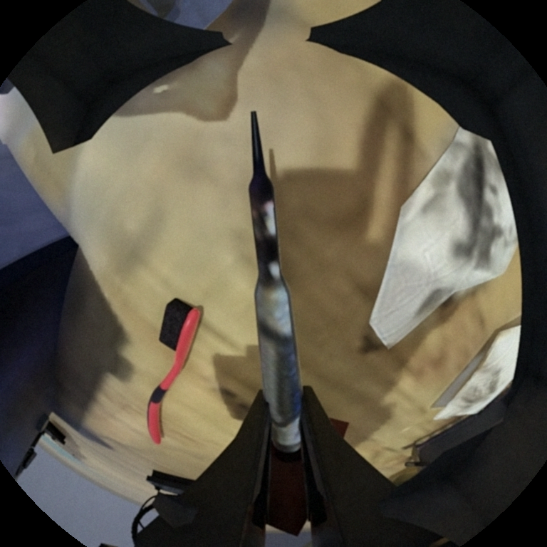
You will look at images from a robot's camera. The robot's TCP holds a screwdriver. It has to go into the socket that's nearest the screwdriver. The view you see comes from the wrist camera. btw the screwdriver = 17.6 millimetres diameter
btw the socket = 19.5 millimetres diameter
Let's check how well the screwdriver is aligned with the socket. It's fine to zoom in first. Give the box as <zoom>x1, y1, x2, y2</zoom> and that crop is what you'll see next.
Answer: <zoom>240, 360, 360, 480</zoom>
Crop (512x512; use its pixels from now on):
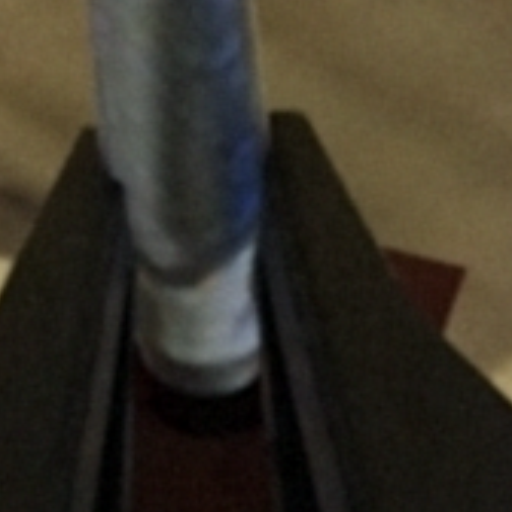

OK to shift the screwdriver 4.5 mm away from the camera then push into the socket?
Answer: Not yet. That move goes the wrong way. Shift the screwdriver 4.5 mm toward the camera. Then guide it straight in.

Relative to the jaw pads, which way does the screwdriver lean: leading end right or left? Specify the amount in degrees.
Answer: right, 3 degrees
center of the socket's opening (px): [214, 371]
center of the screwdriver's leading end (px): [206, 340]
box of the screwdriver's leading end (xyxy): [140, 287, 272, 396]
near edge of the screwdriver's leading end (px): [213, 396]
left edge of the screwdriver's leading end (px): [140, 346]
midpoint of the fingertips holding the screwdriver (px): [192, 150]
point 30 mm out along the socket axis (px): [202, 268]
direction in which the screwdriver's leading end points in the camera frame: [0.09, 0.91, 0.39]
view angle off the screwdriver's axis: 25 degrees
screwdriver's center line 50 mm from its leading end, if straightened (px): [181, 124]
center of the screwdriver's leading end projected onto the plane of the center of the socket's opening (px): [207, 343]
